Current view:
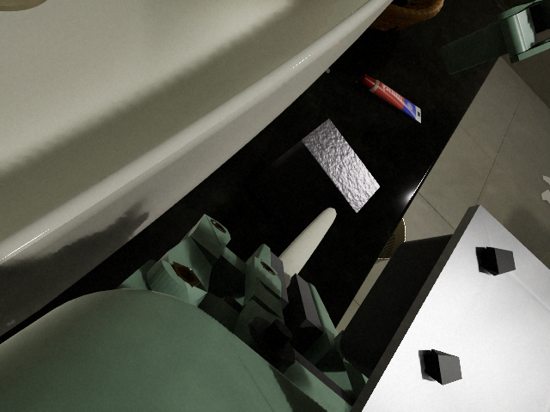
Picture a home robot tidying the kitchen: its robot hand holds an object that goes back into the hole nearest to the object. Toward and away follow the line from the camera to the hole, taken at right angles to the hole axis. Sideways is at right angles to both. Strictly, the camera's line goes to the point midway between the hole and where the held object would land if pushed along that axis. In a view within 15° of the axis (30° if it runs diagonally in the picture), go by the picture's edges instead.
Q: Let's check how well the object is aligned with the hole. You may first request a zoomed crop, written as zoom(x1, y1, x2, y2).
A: zoom(270, 140, 380, 250)
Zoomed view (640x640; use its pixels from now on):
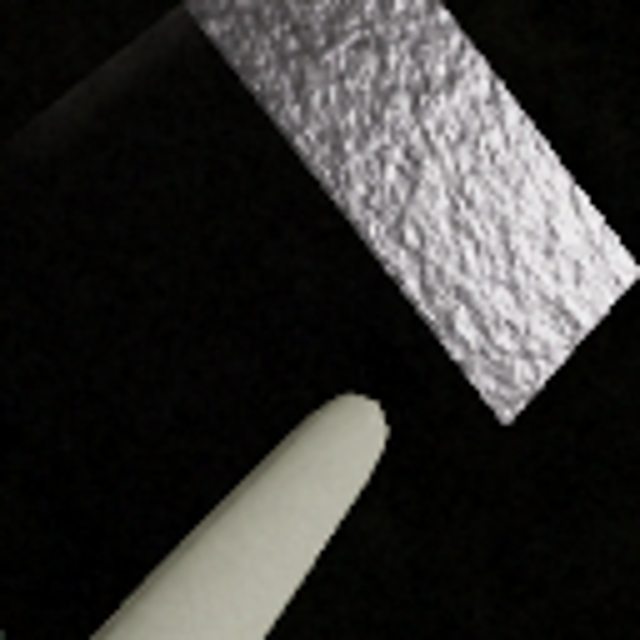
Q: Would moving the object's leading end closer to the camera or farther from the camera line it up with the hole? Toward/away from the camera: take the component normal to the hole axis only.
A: farther
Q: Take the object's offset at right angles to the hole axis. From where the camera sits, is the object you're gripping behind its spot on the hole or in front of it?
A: In front
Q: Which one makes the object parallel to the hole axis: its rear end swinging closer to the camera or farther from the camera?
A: closer
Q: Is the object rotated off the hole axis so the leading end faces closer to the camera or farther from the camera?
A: closer
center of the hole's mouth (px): [385, 372]
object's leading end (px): [373, 403]
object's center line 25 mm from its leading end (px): [220, 592]
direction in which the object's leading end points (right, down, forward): [0.60, -0.65, 0.47]
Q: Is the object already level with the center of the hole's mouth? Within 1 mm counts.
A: no
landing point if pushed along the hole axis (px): [422, 351]
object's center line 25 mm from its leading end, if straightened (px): [222, 565]
